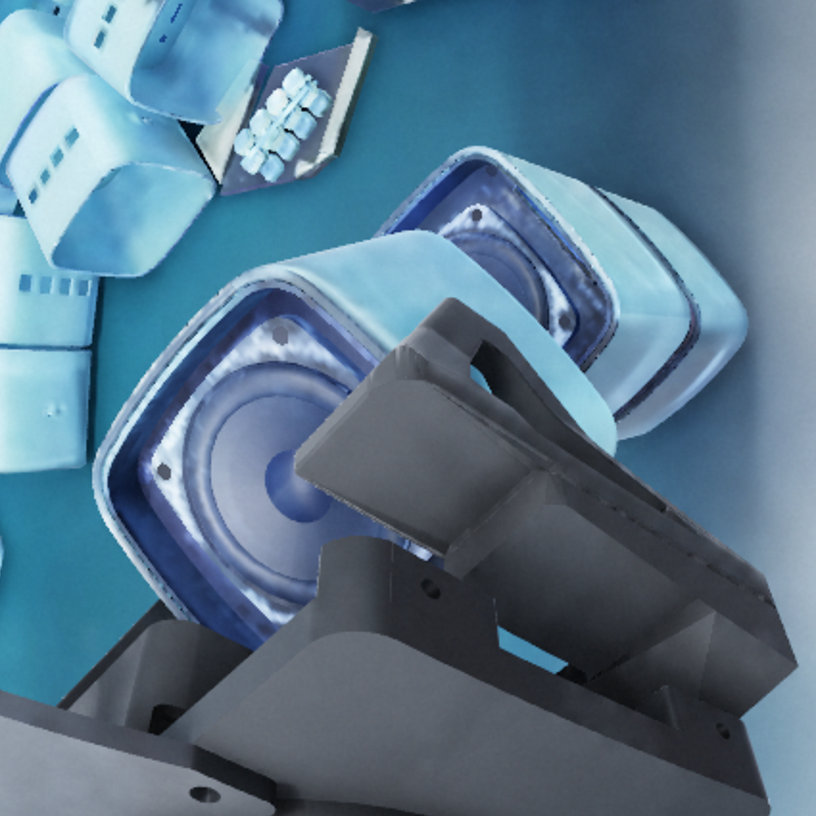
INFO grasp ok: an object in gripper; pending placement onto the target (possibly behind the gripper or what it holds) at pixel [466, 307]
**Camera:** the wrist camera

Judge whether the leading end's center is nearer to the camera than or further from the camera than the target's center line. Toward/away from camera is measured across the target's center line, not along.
Nearer

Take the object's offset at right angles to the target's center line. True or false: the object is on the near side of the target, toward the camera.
True

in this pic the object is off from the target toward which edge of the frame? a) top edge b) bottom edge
b

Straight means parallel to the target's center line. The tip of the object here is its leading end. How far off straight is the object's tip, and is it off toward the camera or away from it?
9°, away from the camera

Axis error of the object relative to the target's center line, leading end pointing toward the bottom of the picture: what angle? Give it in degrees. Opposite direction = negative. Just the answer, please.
-12

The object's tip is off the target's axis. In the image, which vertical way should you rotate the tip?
Down

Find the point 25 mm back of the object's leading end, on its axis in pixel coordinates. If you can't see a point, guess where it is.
(380, 456)

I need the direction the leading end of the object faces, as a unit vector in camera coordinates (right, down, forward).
[0.31, -0.08, 0.95]

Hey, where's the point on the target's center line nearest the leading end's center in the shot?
(375, 301)

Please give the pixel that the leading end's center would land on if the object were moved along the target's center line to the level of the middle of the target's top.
(513, 412)
